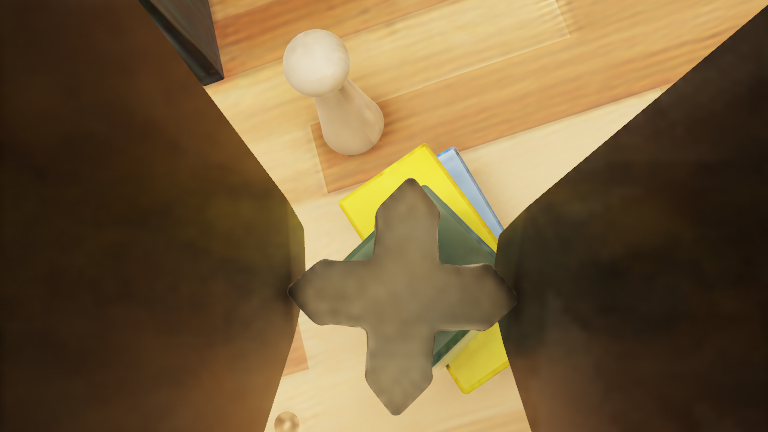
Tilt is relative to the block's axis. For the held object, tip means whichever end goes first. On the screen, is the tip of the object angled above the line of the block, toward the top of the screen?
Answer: Yes

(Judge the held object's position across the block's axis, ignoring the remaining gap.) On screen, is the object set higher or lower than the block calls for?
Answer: lower

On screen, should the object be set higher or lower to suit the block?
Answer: higher

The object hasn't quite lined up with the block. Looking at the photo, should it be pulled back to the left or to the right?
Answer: It should be pulled back to the right.

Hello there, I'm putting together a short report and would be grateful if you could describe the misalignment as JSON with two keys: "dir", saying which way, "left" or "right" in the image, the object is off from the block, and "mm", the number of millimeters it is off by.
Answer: {"dir": "left", "mm": 3}

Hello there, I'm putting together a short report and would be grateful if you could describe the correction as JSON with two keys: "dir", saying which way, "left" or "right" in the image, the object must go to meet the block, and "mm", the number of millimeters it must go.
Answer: {"dir": "right", "mm": 3}

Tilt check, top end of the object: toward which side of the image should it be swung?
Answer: Left

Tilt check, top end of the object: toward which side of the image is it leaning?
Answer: Right
